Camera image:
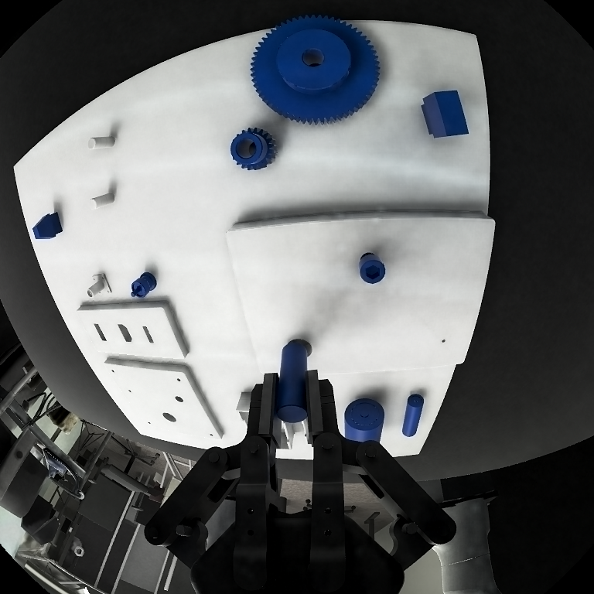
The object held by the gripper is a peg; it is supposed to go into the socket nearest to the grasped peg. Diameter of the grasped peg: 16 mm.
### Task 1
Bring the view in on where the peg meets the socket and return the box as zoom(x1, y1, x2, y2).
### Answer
zoom(250, 300, 380, 430)
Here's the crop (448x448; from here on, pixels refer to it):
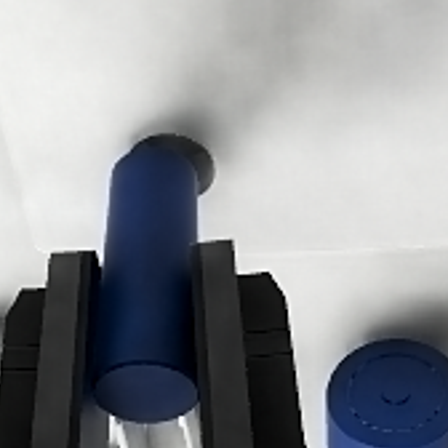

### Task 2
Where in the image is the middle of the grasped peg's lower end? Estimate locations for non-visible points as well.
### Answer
(154, 179)

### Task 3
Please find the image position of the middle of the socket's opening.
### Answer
(170, 169)

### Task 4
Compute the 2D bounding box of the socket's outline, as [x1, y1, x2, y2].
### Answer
[126, 134, 215, 202]

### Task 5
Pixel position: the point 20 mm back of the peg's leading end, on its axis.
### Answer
(151, 256)

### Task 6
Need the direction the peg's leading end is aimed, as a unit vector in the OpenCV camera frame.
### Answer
[0.02, -0.48, 0.87]

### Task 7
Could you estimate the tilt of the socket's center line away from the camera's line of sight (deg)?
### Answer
41

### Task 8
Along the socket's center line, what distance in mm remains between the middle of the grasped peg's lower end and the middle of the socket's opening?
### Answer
3.9 mm

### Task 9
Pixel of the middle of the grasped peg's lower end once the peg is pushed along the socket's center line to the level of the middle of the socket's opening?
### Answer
(156, 165)

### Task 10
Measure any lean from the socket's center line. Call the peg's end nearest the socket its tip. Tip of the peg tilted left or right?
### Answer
Left

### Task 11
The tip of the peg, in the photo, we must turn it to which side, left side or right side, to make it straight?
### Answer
right

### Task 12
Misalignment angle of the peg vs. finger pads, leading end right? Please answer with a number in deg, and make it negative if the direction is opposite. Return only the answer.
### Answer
1

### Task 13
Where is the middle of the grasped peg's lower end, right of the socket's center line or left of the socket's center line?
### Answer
left
